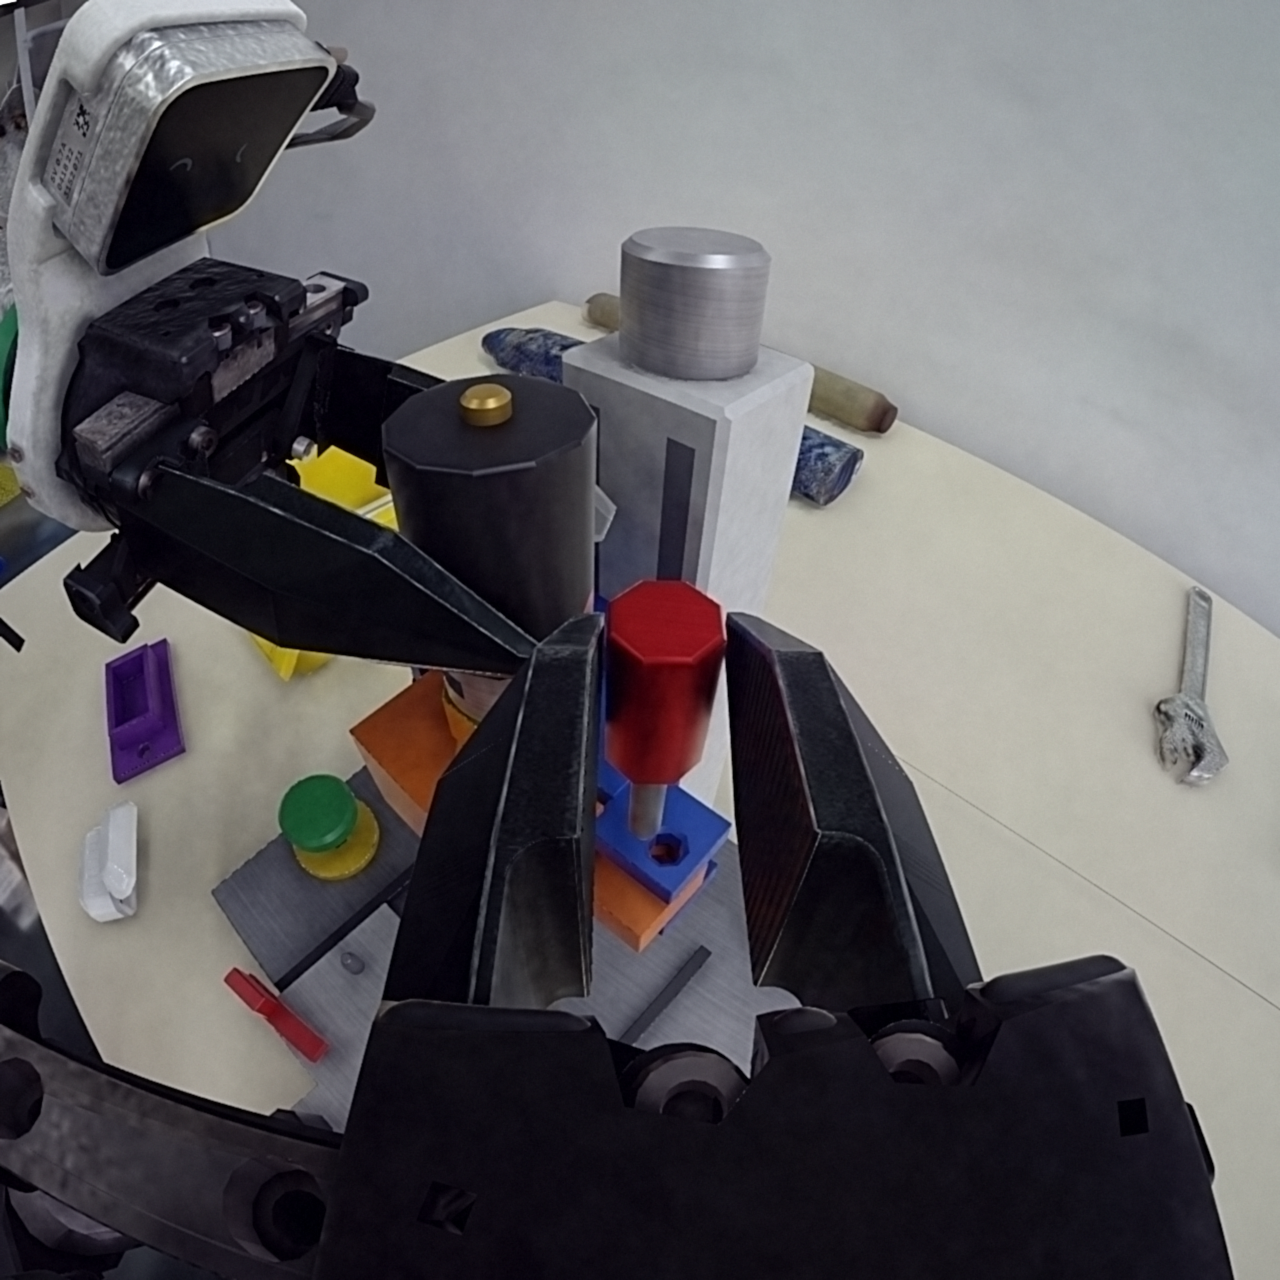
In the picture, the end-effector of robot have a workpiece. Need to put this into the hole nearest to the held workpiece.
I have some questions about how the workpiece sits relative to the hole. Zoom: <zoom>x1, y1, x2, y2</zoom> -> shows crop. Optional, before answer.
<zoom>560, 770, 750, 960</zoom>
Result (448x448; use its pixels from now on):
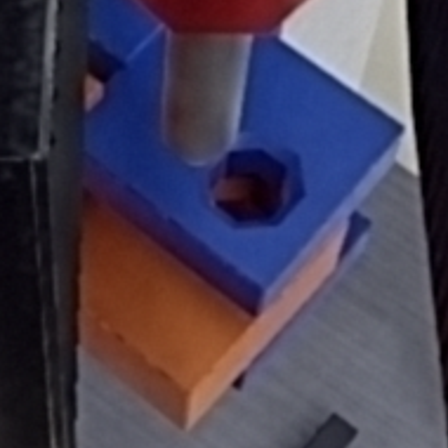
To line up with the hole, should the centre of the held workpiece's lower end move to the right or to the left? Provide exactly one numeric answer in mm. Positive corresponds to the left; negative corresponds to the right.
-5.1
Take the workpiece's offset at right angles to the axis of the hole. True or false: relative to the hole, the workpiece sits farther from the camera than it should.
False
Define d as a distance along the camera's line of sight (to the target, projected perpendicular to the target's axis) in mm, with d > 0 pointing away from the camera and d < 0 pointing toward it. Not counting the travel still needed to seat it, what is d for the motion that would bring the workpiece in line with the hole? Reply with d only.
2.8
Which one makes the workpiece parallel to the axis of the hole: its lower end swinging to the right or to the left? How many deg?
0°
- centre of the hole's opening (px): x=250, y=179
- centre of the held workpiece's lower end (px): x=196, y=152
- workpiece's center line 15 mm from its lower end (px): x=205, y=70
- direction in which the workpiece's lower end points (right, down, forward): [-0.04, 0.67, 0.74]
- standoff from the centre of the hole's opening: 9.9 mm
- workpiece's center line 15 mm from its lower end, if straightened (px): x=204, y=68
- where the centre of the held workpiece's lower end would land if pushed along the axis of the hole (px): x=191, y=199
